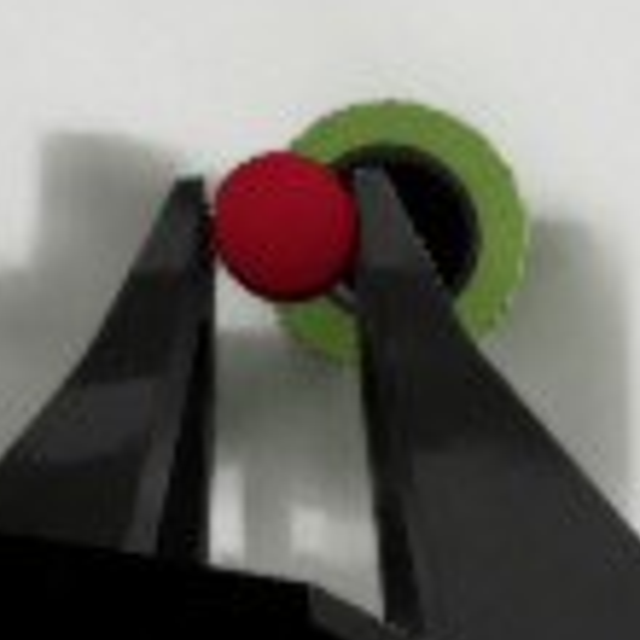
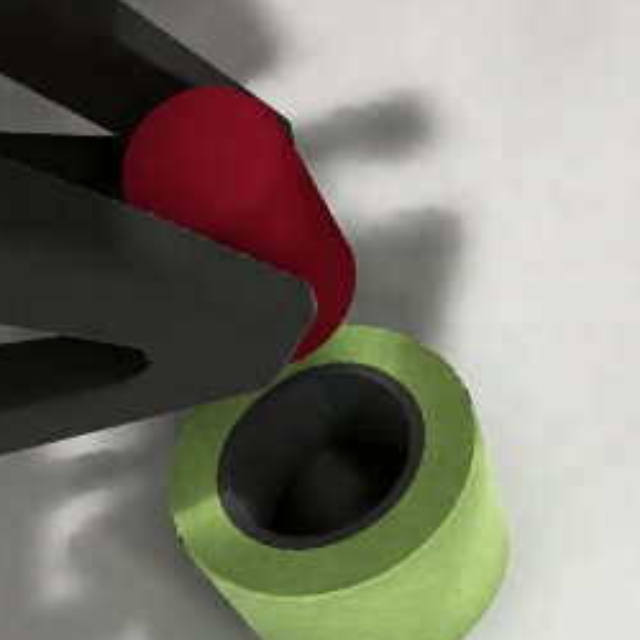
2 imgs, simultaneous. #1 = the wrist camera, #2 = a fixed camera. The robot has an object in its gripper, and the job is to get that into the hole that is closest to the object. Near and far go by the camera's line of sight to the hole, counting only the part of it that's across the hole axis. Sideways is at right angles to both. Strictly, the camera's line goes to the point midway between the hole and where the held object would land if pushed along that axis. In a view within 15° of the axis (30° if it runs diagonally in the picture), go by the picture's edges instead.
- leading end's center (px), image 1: (283, 231)
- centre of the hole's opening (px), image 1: (385, 236)
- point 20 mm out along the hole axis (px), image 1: (369, 231)
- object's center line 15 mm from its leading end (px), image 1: (293, 229)
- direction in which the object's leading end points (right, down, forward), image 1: [-0.02, -0.04, 1.00]
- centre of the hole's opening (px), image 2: (316, 451)
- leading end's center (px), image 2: (278, 292)
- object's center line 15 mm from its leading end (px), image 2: (226, 219)
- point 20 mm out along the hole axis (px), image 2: (257, 340)
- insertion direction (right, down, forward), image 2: [0.25, 0.50, 0.83]
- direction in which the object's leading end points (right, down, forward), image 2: [0.25, 0.28, 0.93]
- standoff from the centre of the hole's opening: 14.3 mm
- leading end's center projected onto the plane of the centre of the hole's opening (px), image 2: (316, 372)
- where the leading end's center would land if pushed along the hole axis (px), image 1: (302, 234)
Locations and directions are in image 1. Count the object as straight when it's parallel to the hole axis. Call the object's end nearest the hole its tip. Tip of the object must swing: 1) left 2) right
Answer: 2
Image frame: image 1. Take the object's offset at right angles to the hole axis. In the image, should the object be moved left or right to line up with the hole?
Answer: Right
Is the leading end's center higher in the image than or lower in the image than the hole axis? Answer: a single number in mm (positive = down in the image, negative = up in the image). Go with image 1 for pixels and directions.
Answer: -0.3
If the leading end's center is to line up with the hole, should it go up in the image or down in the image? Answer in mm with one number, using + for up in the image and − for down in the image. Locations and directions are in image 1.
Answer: -0.3
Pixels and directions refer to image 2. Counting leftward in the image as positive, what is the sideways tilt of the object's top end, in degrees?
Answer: 5.6°
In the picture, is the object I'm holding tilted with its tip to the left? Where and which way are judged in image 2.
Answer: No
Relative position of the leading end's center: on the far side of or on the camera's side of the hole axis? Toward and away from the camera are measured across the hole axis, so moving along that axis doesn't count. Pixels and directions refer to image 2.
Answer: far side
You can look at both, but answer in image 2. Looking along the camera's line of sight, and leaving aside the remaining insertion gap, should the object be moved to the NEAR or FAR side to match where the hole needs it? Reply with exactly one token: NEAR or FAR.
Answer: NEAR
